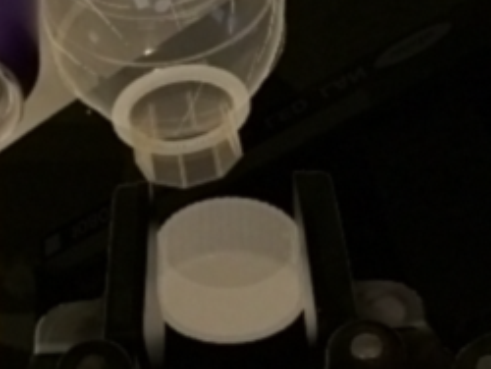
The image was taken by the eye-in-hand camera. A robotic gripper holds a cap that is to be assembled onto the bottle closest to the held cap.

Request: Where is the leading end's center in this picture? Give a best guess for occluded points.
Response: (228, 248)

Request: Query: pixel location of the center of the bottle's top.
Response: (189, 158)

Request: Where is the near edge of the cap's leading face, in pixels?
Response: (222, 196)

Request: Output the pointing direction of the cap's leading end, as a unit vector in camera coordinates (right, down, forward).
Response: [-0.07, -0.69, 0.72]

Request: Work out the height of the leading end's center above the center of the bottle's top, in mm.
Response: 26.9 mm

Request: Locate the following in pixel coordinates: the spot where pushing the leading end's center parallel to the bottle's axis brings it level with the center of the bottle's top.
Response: (207, 138)

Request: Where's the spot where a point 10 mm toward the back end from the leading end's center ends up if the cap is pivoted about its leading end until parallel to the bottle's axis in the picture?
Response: (237, 293)

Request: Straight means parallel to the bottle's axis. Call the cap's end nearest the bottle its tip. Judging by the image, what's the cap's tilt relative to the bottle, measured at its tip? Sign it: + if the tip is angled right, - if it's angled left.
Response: 7°

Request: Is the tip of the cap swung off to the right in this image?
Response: Yes.

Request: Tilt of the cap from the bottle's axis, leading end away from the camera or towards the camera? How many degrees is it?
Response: away, 14°

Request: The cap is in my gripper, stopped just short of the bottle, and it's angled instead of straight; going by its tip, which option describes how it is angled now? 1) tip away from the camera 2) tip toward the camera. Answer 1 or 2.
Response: 1

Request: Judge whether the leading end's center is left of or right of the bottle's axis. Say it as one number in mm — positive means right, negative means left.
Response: 4.6

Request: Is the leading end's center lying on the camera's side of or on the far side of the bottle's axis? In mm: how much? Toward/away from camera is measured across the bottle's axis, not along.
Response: camera's side, 6.5 mm

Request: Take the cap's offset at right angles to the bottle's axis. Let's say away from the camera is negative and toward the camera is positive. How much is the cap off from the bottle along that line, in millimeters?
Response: +6.5 mm
